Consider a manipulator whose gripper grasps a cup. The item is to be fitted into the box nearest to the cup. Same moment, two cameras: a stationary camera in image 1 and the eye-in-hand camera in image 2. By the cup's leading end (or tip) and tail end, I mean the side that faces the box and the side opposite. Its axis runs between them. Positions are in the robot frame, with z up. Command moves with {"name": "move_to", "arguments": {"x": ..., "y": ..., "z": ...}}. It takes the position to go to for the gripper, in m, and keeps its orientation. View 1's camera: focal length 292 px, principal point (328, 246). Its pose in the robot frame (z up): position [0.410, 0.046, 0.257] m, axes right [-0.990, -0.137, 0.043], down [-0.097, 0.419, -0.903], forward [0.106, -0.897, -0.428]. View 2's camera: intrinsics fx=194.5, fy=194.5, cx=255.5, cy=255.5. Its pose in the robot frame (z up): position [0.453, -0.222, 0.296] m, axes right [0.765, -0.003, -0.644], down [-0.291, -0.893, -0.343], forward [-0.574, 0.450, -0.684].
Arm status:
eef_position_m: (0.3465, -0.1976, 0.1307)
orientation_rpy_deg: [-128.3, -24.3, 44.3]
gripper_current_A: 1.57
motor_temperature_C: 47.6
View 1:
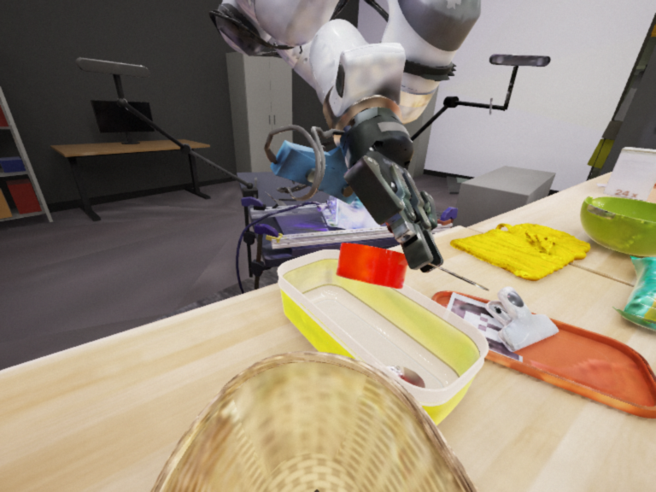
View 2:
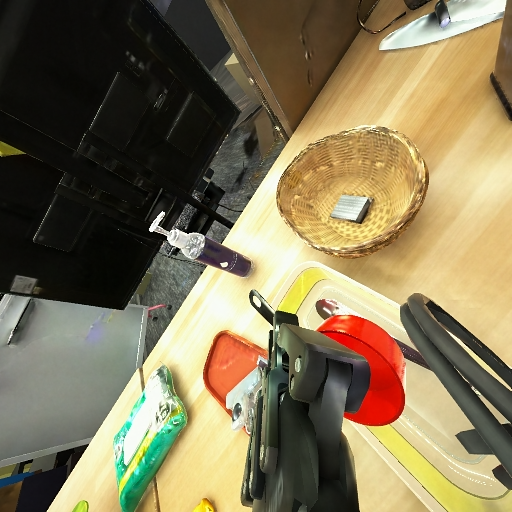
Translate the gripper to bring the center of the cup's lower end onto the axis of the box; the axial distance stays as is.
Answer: {"name": "move_to", "arguments": {"x": 0.3469, "y": -0.1978, "z": 0.1307}}
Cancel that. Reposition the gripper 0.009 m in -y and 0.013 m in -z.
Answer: {"name": "move_to", "arguments": {"x": 0.3465, "y": -0.2066, "z": 0.1177}}
